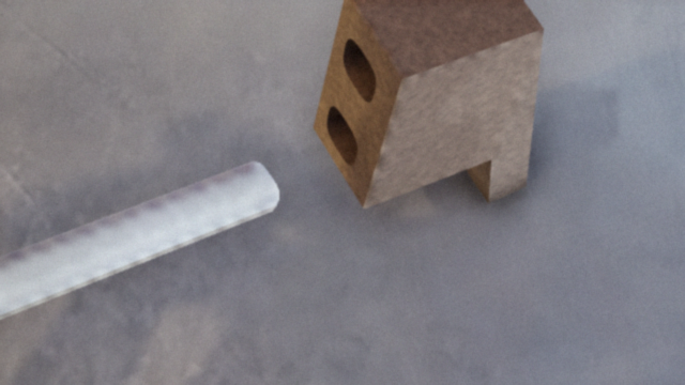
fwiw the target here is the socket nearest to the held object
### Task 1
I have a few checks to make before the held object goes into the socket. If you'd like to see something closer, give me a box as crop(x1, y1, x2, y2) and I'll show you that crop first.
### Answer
crop(30, 0, 410, 380)
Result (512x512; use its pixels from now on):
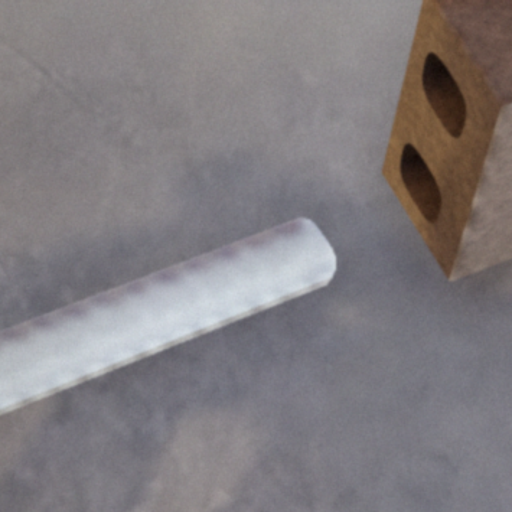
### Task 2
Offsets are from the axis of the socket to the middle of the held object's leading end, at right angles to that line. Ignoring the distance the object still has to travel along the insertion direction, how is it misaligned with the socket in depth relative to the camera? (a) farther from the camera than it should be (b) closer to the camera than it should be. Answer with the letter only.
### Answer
b
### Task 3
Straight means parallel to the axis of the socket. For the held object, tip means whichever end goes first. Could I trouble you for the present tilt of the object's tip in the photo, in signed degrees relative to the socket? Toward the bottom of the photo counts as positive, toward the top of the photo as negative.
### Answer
-2°
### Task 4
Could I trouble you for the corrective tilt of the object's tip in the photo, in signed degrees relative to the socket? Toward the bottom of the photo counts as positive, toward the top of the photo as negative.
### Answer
+2°
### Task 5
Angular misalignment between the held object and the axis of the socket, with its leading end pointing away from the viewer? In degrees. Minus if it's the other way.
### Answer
7
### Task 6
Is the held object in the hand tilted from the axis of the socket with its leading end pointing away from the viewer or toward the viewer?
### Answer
Away
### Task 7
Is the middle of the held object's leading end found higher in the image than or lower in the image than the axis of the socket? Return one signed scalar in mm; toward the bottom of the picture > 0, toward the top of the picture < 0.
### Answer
4
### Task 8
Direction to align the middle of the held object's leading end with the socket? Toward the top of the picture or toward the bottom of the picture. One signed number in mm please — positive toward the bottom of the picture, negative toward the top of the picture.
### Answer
-4
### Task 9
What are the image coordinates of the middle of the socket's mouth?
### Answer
(420, 183)
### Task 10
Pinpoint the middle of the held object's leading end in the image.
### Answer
(319, 248)
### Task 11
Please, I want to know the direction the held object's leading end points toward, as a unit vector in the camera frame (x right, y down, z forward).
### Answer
[0.80, -0.34, 0.49]
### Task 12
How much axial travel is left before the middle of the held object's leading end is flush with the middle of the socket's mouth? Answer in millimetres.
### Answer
22 mm
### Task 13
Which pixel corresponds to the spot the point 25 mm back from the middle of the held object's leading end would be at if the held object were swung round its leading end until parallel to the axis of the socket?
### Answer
(176, 301)
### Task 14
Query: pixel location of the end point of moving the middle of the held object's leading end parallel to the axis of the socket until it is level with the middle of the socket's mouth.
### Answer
(438, 204)
